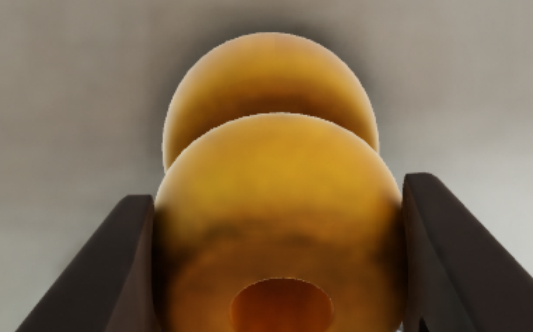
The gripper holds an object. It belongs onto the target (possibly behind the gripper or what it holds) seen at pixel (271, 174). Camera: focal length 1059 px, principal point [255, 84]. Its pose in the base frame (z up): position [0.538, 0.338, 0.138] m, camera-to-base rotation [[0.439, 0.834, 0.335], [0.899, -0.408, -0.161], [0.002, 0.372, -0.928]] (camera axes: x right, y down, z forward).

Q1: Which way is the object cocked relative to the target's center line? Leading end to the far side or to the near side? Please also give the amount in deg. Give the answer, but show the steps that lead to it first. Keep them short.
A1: If it were straight, the object would be seen about 28° from end-on
It's seen about 42° from end-on
Its tail end leans 42 - 28 = 14° to the far side, so its leading end points to the near side
=> near side, 14 degrees
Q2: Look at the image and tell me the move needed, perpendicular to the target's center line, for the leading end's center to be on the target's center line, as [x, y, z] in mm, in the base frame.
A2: [2.4, -1.7, 0.0]
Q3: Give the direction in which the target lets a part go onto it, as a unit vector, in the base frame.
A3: [0.00, 0.00, -1.00]
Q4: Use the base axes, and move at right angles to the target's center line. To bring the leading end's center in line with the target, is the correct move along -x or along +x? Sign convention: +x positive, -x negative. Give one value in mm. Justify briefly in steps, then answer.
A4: Move right ≈ -0.6 mm, along [0.40, 0.92, 0.00]
Move to the far side ≈ 2.8 mm, along [0.92, -0.40, 0.00]
x: -0.6 × 0.4 + 2.8 × 0.92 = 2.3 mm
=> 2.3
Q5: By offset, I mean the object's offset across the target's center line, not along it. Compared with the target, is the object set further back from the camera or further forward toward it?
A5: Further forward
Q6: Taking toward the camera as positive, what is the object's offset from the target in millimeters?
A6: 2.8 mm
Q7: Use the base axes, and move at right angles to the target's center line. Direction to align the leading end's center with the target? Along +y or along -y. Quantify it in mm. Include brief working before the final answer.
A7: Move right ≈ -0.6 mm, along [0.40, 0.92, 0.00]
Move to the far side ≈ 2.8 mm, along [0.92, -0.40, 0.00]
y: -0.6 × 0.92 + 2.8 × -0.4 = -1.7 mm
=> -y, 1.7 mm
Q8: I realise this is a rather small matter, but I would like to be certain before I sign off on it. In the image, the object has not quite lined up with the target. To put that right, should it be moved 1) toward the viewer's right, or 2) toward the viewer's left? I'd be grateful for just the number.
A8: 2
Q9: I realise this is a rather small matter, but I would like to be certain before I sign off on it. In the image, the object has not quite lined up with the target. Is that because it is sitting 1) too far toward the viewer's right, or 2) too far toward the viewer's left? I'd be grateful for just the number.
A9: 1
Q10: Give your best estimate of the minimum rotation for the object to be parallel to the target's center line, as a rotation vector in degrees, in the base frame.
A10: [-6, -13, 0]
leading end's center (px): [277, 193]
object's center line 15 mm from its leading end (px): [280, 289]
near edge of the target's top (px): [267, 81]
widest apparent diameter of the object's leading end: 223 px
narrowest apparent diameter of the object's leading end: 166 px
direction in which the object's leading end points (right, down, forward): [-0.01, -0.59, 0.81]
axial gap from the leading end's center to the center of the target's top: 10.5 mm
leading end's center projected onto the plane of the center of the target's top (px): [275, 154]
